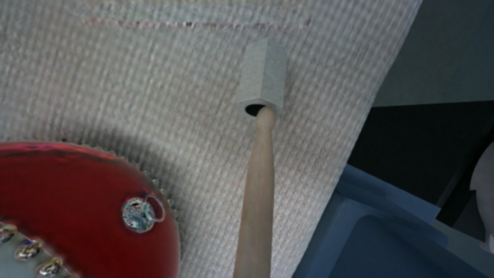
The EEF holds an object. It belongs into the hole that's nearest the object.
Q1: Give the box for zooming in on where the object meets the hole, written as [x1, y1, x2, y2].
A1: [210, 70, 320, 180]
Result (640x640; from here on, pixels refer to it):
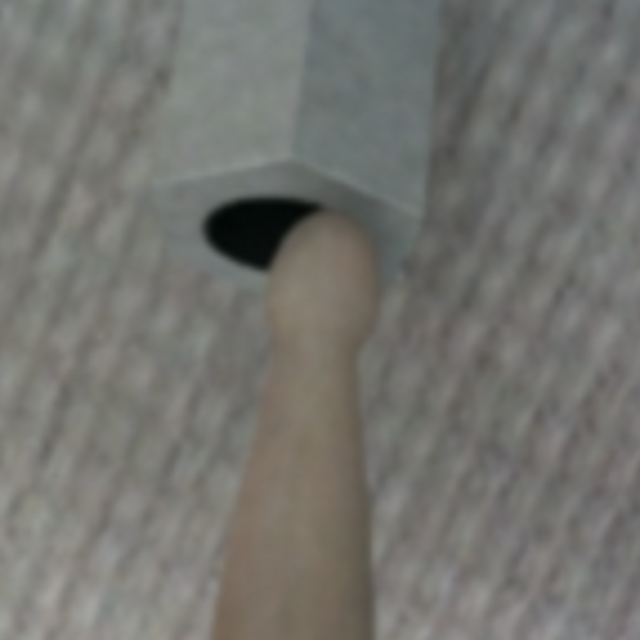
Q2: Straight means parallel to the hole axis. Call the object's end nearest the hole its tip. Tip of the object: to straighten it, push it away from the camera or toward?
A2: Toward
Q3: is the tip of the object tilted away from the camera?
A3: yes
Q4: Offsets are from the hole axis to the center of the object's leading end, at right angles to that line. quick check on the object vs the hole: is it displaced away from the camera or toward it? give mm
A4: toward the camera, 6.5 mm
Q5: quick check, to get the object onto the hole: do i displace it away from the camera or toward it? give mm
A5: away from the camera, 6.5 mm
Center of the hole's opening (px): [283, 238]
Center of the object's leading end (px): [332, 222]
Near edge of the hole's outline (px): [286, 199]
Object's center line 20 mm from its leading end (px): [318, 358]
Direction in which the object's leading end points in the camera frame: [0.13, -0.83, 0.53]
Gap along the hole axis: 0.5 mm
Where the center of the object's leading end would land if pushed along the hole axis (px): [332, 218]
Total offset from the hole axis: 8.7 mm
